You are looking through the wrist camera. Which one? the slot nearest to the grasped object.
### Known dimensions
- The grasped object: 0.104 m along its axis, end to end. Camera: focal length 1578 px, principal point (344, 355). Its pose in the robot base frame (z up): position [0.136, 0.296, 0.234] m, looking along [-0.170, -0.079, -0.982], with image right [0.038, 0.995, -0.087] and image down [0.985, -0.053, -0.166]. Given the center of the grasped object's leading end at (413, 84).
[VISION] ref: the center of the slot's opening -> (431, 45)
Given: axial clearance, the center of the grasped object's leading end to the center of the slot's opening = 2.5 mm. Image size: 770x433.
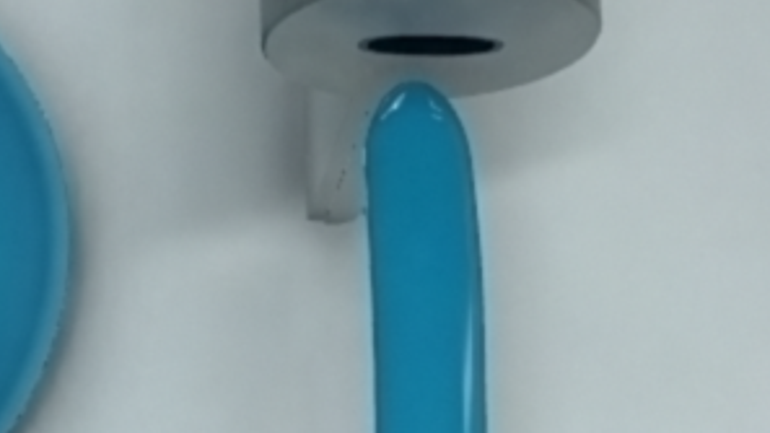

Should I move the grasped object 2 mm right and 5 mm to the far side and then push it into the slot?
No. That move goes the wrong way. Shift the grasped object 2 mm right and 5 mm to the near side. Then guide it straight in.

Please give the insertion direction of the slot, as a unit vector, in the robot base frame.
[-1.00, 0.00, 0.00]

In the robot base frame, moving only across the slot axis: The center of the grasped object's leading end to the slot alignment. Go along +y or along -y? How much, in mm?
+y, 2 mm

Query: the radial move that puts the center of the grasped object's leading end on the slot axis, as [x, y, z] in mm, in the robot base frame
[0.0, 2.1, 4.7]

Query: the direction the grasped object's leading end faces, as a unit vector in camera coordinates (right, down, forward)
[-0.04, -0.98, 0.20]

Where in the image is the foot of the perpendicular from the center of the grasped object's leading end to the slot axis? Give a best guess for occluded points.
(432, 68)

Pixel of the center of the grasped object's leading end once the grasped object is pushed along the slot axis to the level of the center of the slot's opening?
(412, 62)
